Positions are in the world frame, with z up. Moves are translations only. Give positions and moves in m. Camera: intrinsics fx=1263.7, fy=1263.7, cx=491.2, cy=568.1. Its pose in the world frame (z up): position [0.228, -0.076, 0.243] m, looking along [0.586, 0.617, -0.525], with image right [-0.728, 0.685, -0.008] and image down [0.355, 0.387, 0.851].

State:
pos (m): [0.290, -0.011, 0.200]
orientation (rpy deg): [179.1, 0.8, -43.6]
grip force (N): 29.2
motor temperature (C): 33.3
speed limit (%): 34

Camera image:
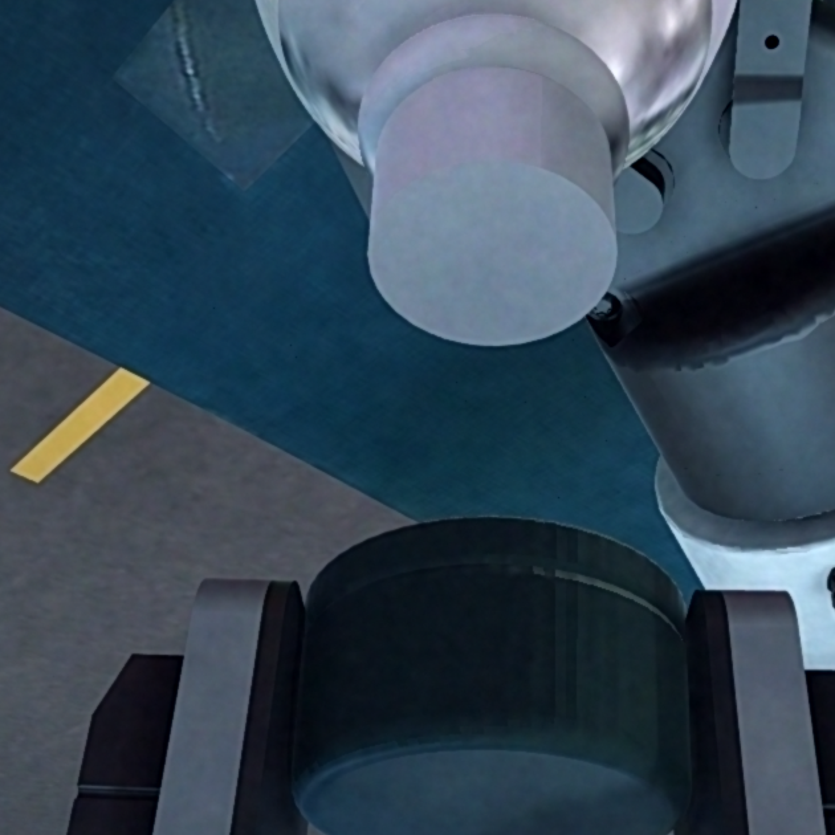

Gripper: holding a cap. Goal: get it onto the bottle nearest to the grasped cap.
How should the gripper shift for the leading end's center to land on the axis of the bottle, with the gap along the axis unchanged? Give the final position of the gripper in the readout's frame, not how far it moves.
[0.295, -0.007, 0.200]

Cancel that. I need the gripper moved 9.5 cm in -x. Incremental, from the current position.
[-0.095, 0.000, 0.000]
